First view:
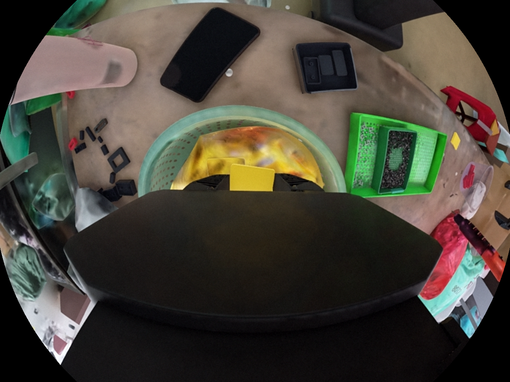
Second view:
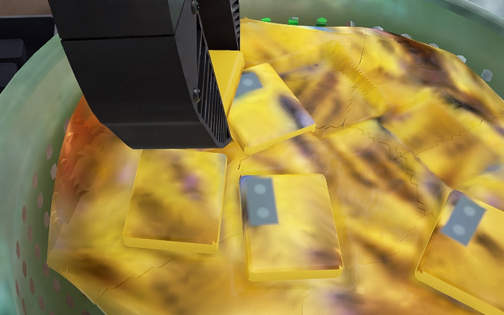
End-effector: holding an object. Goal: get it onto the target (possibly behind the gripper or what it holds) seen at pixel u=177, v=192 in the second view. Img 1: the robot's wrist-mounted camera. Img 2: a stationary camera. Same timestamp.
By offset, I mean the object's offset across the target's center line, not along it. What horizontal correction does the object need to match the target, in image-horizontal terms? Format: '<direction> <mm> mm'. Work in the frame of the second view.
left 5 mm
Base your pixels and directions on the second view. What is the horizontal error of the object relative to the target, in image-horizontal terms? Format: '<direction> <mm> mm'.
right 5 mm
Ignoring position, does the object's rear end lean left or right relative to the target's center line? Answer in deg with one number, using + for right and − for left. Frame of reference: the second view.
-14.5
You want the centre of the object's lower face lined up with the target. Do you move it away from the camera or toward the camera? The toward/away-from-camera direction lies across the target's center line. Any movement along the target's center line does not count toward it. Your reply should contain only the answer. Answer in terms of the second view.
toward
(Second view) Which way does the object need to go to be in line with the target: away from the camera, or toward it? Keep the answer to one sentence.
It needs to go toward the camera.
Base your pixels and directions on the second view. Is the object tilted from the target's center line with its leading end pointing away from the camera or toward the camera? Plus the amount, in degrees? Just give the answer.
toward, 2.3°
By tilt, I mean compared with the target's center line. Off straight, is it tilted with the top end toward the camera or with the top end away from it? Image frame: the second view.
Top away
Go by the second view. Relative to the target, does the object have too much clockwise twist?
Yes.
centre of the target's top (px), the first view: (226, 174)
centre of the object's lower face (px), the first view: (251, 183)
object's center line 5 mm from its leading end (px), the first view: (250, 184)
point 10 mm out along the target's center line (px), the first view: (224, 178)
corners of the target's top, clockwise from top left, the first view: (205, 160), (244, 159), (246, 187), (209, 188)
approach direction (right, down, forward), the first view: [0.00, -0.48, 0.88]
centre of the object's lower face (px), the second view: (190, 101)
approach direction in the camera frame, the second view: [-0.08, 0.62, 0.78]
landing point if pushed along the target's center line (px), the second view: (190, 136)
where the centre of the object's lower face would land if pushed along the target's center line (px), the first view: (251, 174)
